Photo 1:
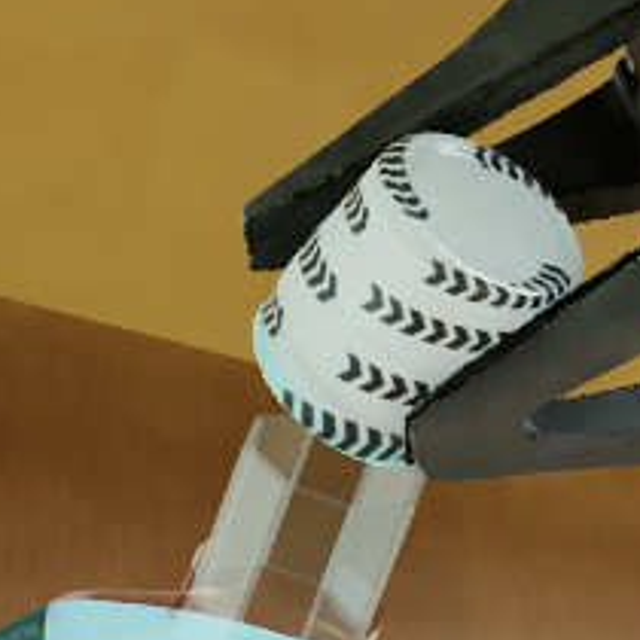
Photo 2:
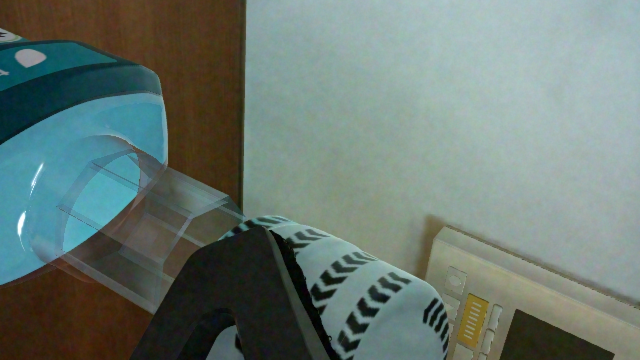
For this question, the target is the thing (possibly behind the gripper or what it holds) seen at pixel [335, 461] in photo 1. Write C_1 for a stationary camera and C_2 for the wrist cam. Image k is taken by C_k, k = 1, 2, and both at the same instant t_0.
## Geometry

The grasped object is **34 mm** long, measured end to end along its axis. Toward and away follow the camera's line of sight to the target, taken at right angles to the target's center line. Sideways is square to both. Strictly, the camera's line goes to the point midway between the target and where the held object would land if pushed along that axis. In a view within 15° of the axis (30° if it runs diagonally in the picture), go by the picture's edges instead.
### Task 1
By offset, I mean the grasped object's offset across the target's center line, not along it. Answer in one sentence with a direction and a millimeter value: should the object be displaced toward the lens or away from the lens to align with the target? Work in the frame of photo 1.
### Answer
It should be displaced 3.5 mm toward the lens.
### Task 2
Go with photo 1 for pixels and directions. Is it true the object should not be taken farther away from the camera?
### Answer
Yes
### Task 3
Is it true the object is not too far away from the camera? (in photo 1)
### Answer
No
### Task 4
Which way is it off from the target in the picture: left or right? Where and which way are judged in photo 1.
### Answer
Left
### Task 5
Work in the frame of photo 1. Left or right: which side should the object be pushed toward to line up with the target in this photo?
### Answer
right
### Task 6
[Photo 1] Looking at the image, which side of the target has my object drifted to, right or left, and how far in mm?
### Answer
Left, 1.7 mm
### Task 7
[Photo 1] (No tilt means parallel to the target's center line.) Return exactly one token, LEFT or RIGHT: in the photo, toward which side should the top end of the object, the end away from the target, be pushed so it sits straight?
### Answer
LEFT
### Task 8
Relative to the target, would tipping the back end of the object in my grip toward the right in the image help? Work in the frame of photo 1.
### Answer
No
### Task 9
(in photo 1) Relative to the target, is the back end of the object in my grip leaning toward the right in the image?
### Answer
Yes
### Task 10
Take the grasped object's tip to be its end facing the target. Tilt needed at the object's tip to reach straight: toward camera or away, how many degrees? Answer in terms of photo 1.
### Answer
Toward, 11.5°
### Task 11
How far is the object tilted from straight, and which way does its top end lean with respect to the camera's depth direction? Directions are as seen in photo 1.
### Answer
11.5 degrees, top end toward the camera
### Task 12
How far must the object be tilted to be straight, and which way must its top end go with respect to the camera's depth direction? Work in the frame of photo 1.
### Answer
11.5 degrees, top end away from the camera
